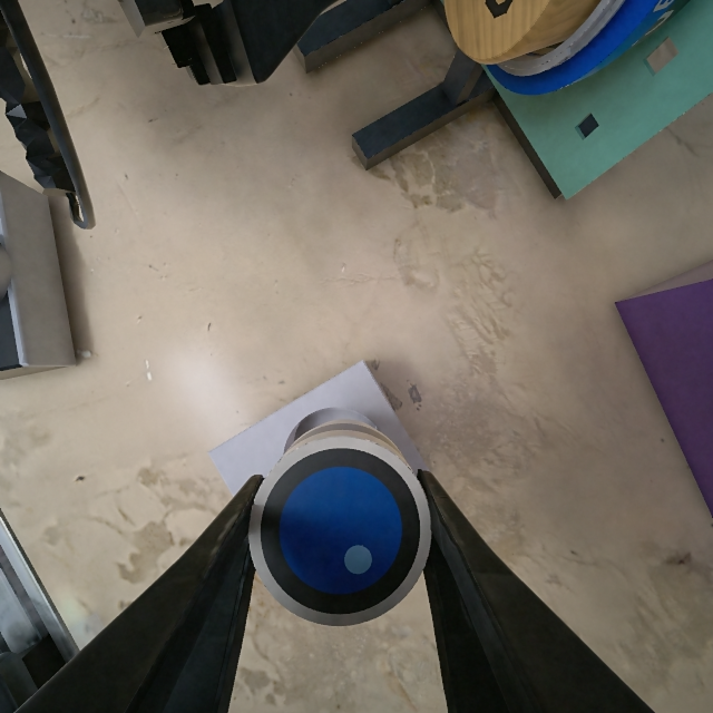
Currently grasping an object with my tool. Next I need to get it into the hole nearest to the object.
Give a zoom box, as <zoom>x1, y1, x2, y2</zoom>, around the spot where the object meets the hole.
<zoom>200, 340, 430, 570</zoom>
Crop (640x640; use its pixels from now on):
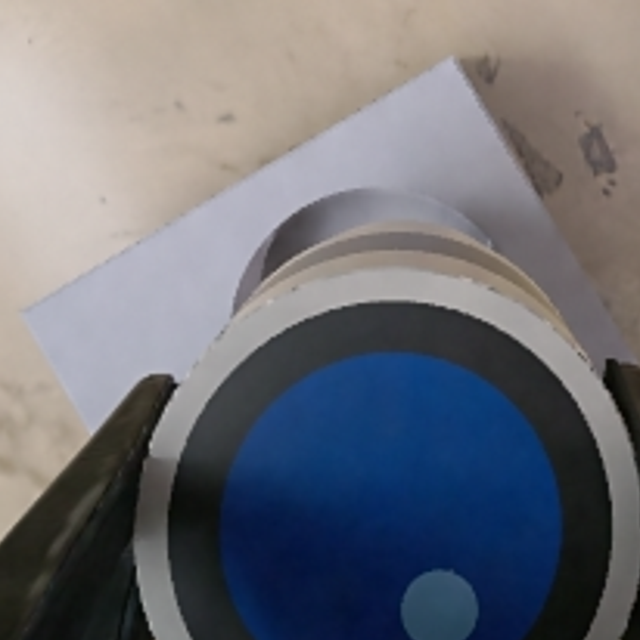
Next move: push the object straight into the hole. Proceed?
Not yet. Shift the object 5 mm left and 5 mm away from the camera. Then slide it straight in.
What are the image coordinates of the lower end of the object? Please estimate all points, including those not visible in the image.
(401, 367)
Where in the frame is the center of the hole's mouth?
(376, 333)
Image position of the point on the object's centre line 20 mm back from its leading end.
(398, 418)
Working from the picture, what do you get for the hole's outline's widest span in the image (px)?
295 px
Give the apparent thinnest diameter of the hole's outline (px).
290 px
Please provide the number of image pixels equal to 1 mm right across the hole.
4.9
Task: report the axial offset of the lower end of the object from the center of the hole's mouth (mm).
27 mm
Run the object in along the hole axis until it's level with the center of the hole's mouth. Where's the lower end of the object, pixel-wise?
(405, 313)
